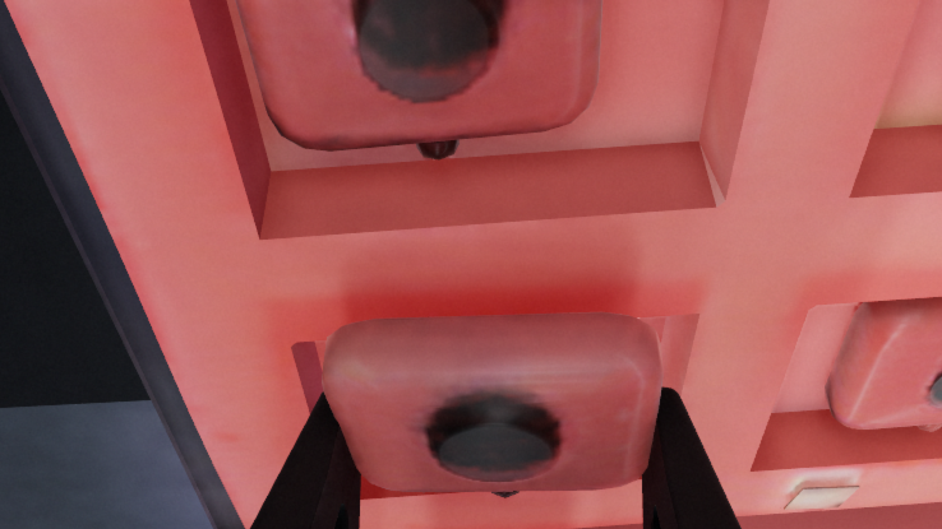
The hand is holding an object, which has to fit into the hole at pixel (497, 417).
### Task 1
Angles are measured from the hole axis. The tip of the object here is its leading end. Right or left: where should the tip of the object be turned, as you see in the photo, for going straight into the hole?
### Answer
left

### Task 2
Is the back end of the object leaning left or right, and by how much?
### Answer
Left, 6°

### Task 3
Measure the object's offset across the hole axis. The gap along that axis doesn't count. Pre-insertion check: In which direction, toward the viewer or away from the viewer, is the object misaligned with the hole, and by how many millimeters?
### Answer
Toward the viewer, 32.2 mm

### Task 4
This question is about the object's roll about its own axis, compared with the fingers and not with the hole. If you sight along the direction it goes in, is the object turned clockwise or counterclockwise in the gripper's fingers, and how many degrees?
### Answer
Counterclockwise, 3 degrees

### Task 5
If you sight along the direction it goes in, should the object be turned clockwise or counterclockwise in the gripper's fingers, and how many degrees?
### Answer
Clockwise, 3 degrees

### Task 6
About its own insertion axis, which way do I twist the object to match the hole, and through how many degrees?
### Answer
Clockwise, through 4 degrees.

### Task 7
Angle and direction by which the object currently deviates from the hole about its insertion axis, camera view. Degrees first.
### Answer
4° counterclockwise

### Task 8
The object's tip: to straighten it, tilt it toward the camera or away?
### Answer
Away, by 5°.
